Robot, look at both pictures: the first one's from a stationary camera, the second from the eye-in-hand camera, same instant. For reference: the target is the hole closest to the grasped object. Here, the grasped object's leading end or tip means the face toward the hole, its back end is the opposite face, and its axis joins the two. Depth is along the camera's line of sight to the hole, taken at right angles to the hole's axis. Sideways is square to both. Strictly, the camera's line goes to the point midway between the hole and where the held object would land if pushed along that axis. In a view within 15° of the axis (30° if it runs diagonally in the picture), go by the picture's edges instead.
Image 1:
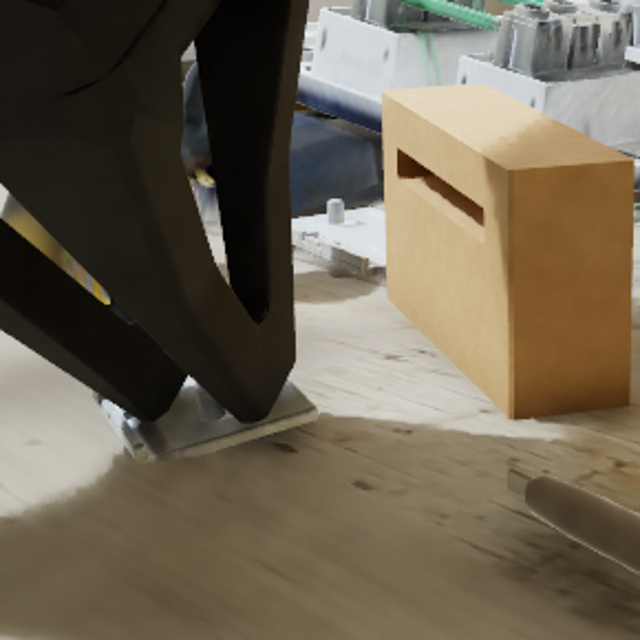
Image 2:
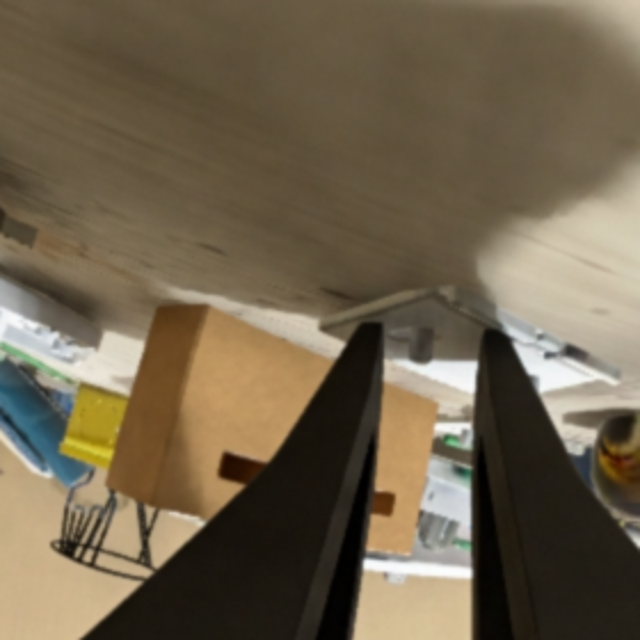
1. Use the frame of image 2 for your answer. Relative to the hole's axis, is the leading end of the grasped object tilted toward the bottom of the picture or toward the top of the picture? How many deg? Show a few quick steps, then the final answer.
Leading end at (415, 367)
20 mm back along its center line: (514, 343)
If it were straight, that would be at (517, 365)
The difference has a component of 20.6 px toward the top of the picture
At about 6.59 px/mm, that's 20.6 / 6.59 = 3.1 mm
Its back end leans asin(3.1 / 20) = 9° that way, so its leading end points toward the bottom of the picture
Answer: down, 9°
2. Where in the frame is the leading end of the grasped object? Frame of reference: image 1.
(277, 369)
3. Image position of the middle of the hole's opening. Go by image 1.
(437, 192)
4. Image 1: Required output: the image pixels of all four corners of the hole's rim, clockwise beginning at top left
(396, 146), (484, 208), (484, 245), (397, 179)
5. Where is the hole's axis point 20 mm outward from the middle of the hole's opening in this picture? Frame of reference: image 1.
(314, 202)
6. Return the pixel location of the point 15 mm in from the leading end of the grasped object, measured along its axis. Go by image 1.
(183, 395)
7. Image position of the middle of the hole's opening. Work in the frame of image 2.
(316, 488)
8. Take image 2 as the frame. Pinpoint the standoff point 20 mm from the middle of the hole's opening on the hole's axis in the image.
(390, 502)
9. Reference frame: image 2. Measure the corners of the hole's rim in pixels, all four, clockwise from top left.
(223, 448), (396, 493), (391, 517), (216, 477)
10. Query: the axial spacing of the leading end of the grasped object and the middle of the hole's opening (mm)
29.3 mm
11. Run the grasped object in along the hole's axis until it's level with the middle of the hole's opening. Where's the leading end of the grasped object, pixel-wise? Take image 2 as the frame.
(301, 365)
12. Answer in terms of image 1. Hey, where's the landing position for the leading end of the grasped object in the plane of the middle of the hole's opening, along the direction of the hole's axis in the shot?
(459, 349)
